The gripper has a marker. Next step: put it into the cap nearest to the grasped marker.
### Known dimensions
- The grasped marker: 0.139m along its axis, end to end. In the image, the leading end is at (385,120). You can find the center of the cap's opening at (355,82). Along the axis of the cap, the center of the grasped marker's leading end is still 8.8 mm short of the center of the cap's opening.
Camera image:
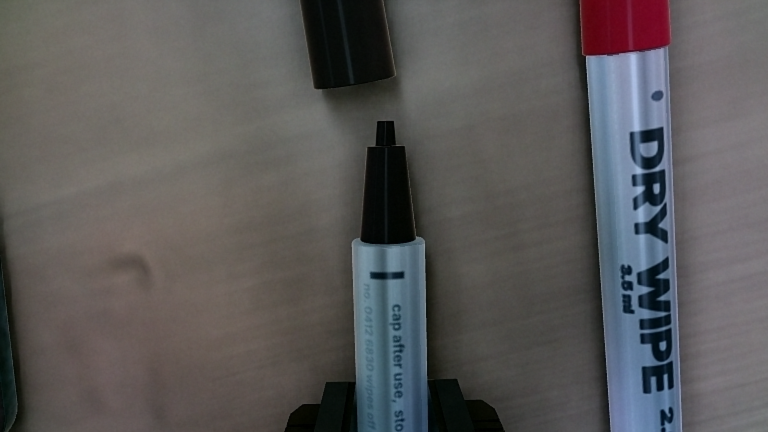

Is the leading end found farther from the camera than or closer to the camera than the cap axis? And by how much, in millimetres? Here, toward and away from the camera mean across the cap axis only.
Hard to tell from this view: probably between 1 mm closer and 14 mm farther. I'd look again from closer, or from another side.
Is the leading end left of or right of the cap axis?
right
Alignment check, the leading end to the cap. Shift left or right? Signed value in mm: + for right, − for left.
-5
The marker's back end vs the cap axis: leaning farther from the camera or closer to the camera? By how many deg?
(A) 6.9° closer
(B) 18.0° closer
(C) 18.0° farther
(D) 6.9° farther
A
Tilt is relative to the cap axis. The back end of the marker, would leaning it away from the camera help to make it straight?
Yes
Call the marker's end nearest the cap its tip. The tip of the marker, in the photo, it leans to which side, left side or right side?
right
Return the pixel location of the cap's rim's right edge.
(390,76)
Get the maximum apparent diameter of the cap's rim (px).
72 px
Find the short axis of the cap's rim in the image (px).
4 px
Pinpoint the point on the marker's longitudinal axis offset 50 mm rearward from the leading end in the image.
(391,355)
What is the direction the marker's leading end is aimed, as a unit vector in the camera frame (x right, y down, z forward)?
[-0.02, -0.99, -0.13]
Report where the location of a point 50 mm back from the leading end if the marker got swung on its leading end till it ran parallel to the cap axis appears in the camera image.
(420,341)
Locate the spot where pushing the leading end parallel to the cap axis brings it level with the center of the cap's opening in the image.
(378,78)
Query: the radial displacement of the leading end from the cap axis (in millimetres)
5 mm
